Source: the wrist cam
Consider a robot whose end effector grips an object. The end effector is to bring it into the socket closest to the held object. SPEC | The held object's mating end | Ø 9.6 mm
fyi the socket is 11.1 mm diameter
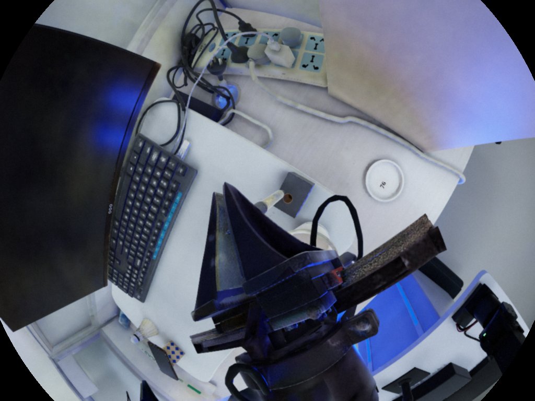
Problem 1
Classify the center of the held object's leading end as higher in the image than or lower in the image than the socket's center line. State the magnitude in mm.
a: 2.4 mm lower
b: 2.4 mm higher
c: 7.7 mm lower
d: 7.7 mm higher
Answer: d

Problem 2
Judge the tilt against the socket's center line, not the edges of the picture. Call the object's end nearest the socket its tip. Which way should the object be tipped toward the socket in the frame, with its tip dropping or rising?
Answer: dropping
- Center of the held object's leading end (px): (282, 192)
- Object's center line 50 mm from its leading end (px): (270, 200)
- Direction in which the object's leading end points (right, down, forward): [0.28, -0.19, 0.94]
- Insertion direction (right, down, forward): [0.30, -0.14, 0.94]

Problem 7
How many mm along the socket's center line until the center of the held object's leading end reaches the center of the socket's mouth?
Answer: Hard to tell when looking along the axis: about 0 to 17 mm. A look from the side would settle it.
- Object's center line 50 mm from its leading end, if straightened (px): (269, 198)
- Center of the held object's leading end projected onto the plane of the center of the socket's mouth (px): (283, 191)
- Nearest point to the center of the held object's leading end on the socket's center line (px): (286, 199)
